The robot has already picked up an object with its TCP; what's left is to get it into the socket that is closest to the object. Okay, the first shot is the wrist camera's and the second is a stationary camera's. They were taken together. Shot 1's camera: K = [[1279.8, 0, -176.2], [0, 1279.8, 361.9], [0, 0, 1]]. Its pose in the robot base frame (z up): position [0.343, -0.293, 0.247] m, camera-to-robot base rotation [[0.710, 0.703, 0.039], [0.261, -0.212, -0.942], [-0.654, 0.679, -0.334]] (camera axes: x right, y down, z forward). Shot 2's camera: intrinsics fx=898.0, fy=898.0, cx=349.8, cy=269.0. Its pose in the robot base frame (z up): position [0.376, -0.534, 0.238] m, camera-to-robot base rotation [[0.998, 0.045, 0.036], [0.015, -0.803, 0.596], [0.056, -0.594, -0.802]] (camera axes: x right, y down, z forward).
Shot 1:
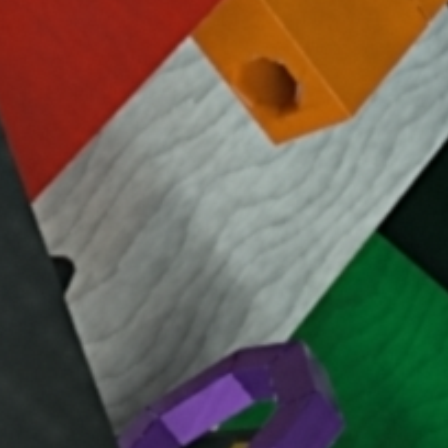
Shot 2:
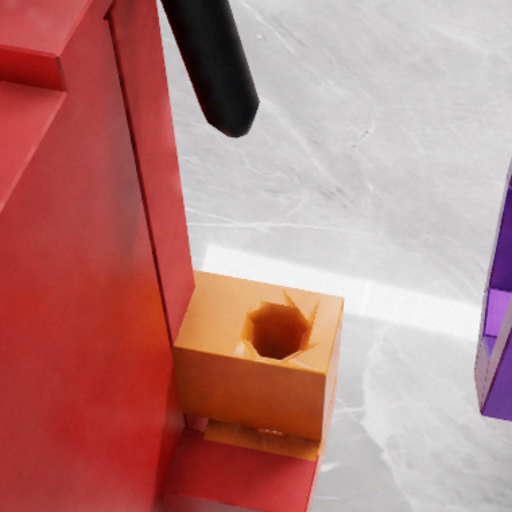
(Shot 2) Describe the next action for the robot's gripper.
Swing the object's rear end 13° to the right and 7° nearer to the camera, pivoting on its leading end. Shift the object 4 mm to the right and 1 mm nearer to the camera. Then push it straight in.
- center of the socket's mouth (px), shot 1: (266, 87)
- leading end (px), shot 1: (68, 264)
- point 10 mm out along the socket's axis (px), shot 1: (230, 127)
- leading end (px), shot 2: (239, 131)
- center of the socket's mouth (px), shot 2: (276, 332)
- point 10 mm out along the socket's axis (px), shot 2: (275, 299)
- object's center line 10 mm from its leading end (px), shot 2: (217, 66)
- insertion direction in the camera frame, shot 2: [-0.06, 0.59, 0.80]
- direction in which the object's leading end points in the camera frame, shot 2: [0.17, 0.66, 0.73]
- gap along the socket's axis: 47 mm
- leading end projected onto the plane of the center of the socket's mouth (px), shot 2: (251, 328)
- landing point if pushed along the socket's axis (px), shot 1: (248, 65)
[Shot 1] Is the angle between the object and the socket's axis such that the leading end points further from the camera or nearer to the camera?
further
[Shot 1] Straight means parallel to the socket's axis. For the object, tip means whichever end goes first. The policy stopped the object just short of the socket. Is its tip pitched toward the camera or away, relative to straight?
Its tip is pitched away from the camera.
